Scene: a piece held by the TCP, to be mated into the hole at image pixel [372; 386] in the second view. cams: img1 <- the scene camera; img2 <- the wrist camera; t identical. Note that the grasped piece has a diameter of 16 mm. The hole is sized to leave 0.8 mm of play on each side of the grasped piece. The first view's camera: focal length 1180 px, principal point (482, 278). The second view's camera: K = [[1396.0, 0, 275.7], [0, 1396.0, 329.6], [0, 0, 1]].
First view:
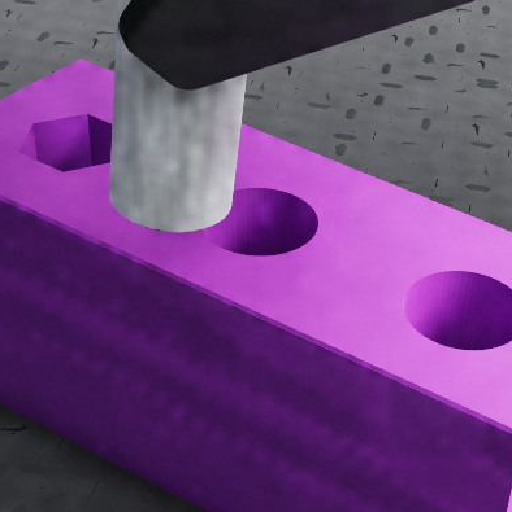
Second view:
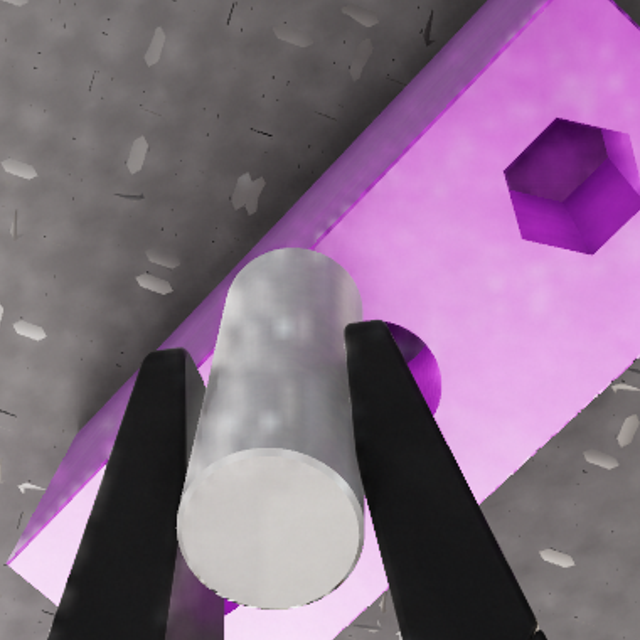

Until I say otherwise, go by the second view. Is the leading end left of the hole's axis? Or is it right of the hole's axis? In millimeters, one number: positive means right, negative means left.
-10.3
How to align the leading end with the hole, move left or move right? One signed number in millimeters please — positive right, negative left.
10.3
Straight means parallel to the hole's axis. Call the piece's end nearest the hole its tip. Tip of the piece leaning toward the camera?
Yes
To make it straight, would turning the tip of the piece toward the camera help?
No
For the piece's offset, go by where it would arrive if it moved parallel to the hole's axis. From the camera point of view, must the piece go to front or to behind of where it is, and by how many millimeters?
To behind, 12.4 mm
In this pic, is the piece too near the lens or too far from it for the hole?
Too near
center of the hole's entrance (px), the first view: (259, 220)
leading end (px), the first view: (171, 200)
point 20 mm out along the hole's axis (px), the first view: (261, 104)
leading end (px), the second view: (294, 310)
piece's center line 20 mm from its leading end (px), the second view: (286, 385)
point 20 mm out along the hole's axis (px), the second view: (371, 447)
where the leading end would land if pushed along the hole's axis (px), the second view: (299, 285)
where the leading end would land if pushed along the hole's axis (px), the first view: (173, 263)
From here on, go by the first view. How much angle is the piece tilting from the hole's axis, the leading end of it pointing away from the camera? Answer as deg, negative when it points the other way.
-1
